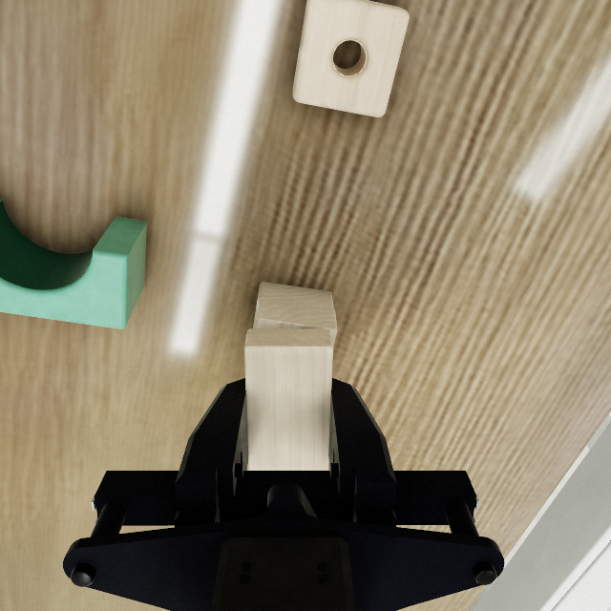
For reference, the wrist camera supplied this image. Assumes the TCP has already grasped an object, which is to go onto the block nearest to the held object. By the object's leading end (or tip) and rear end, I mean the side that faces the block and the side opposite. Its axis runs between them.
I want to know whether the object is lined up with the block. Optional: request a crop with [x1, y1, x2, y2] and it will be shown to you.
[150, 270, 400, 520]
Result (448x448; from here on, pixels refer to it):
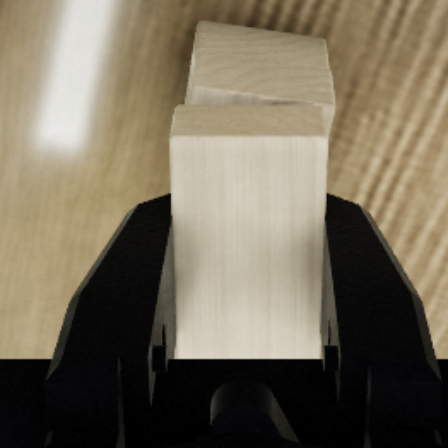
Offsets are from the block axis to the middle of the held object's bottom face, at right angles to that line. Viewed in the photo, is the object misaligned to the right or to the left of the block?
Right
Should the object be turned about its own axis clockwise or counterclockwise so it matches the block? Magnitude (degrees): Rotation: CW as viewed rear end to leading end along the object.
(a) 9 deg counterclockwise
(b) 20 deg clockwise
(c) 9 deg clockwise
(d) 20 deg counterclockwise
c
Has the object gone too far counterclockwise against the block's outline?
Yes
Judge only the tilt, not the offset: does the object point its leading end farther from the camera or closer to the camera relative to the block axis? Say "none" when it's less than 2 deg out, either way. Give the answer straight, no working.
farther
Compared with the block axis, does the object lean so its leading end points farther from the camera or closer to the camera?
farther
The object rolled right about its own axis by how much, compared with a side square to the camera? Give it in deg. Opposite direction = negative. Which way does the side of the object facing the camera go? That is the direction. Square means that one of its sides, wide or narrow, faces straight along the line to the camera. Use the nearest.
-1
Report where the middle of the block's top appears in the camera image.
(241,213)
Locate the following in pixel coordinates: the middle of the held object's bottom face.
(249,235)
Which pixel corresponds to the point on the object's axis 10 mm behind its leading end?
(248,264)
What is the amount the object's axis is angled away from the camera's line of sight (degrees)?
33 deg
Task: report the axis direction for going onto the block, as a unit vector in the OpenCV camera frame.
[-0.02, -0.53, 0.85]
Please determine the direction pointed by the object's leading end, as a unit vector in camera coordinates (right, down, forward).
[-0.01, -0.39, 0.92]
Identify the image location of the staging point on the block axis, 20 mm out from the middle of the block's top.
(239,285)
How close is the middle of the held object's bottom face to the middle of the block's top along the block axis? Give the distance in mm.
6.3 mm
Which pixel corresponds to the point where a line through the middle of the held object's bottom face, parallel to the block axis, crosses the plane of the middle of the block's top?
(249,214)
